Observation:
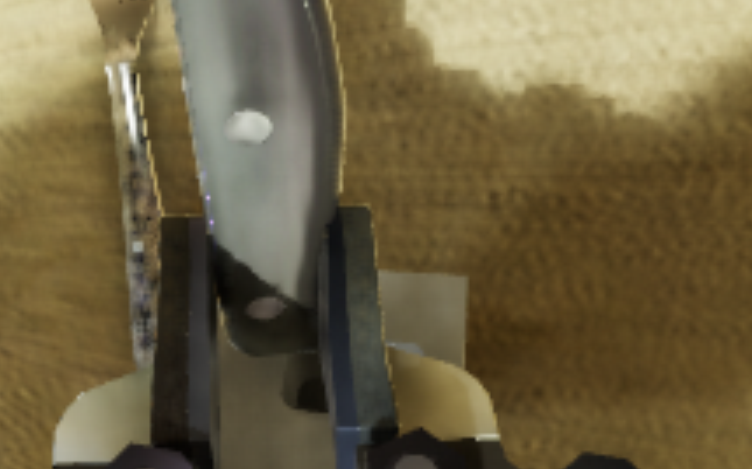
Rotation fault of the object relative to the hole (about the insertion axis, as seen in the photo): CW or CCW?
CCW

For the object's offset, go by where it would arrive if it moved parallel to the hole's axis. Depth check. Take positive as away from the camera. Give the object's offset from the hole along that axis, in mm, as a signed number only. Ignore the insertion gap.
+3.6

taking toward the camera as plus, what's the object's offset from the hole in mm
-3.6 mm

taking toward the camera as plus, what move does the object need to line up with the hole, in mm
+3.6 mm

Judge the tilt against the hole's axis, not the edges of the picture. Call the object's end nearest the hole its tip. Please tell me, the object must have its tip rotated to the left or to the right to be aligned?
To the right.

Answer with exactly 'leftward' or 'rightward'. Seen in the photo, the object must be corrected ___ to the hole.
rightward

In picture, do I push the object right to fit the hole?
Yes

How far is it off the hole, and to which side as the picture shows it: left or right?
10.0 mm to the left
